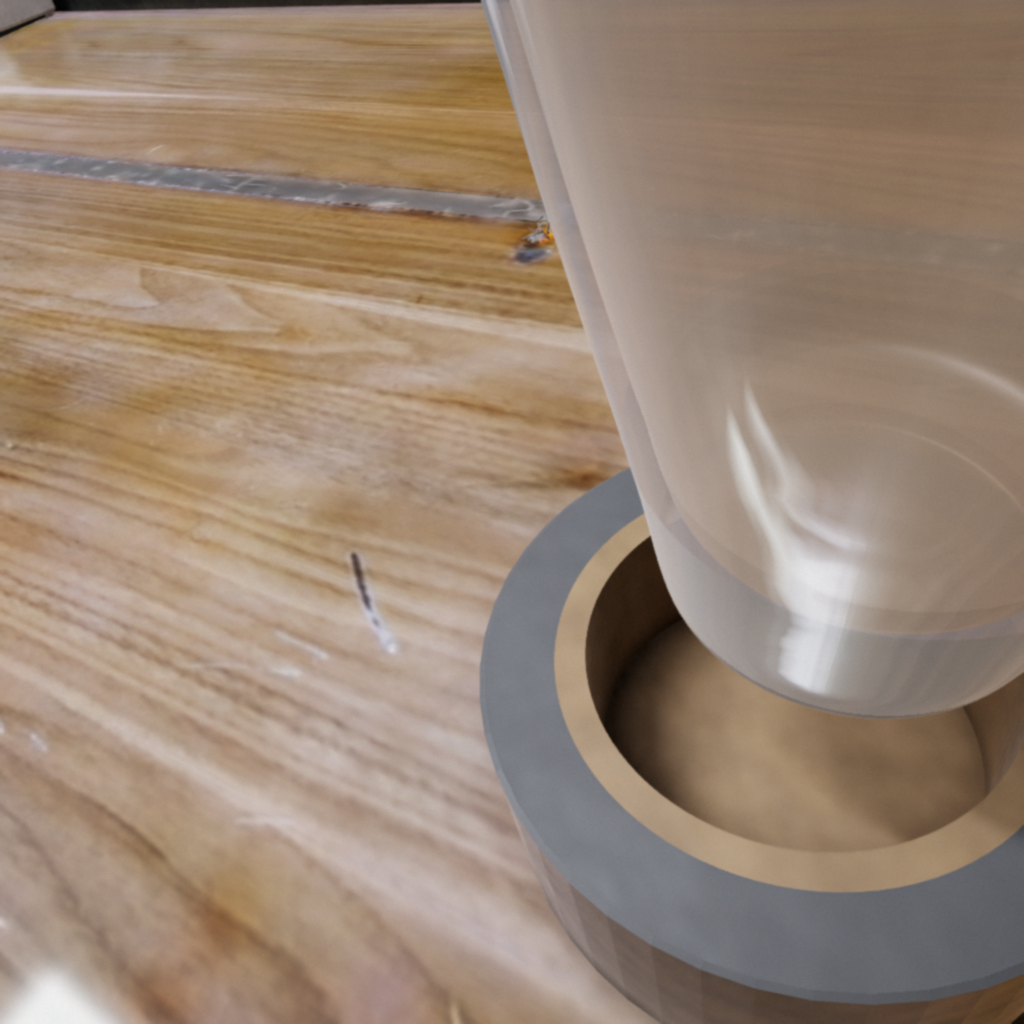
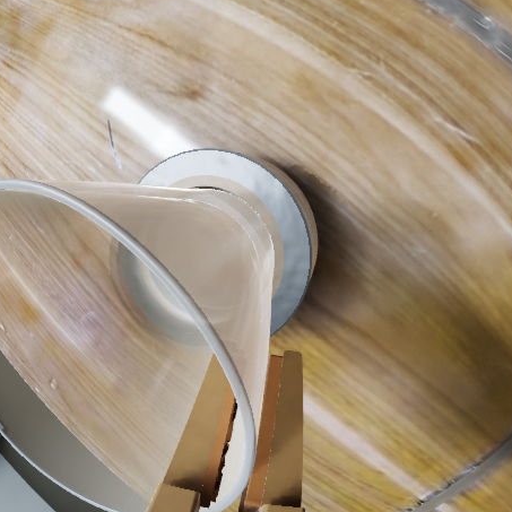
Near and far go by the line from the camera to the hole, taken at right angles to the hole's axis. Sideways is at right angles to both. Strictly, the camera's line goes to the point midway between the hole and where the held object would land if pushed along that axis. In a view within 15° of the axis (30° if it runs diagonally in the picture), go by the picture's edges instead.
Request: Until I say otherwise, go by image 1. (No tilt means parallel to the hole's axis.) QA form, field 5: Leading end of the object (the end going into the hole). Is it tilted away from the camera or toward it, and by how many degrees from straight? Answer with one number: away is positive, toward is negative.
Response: 5°
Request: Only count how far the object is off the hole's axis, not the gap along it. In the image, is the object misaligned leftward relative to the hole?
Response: No
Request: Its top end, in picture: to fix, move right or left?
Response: left
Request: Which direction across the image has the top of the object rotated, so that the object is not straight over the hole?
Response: Right
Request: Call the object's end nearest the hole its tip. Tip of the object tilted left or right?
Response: Left
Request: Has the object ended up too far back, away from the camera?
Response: Yes
